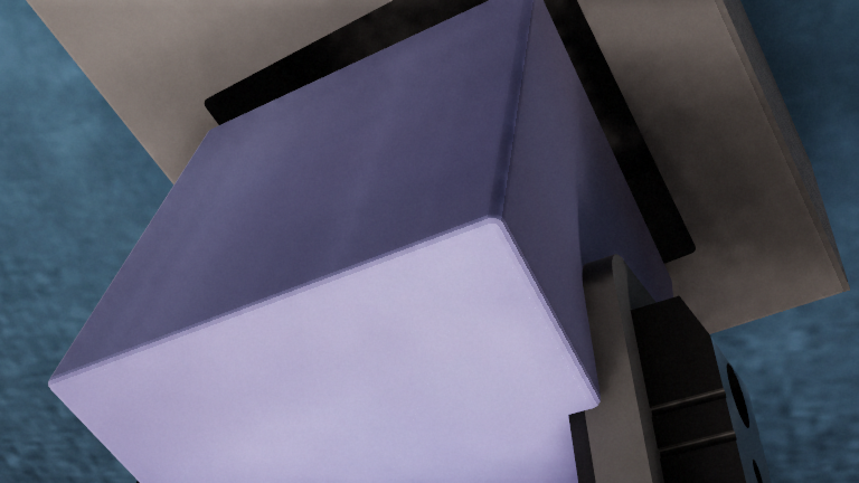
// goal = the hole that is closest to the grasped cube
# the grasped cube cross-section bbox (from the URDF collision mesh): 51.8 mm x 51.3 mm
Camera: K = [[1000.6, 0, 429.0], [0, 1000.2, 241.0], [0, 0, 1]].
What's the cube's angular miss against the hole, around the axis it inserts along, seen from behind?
2 degrees clockwise
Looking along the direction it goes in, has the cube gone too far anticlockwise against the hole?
No
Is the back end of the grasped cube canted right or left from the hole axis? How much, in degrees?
1° right
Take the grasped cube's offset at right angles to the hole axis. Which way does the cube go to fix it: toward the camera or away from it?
Toward the camera, 3 mm.
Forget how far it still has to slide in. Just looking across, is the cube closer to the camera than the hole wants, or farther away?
farther away
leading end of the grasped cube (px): (449, 208)
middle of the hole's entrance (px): (457, 178)
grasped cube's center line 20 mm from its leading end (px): (429, 294)
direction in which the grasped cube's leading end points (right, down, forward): [0.14, -0.58, 0.80]
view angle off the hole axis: 32°
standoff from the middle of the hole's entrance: 3 mm
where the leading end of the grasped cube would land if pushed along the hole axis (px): (451, 197)
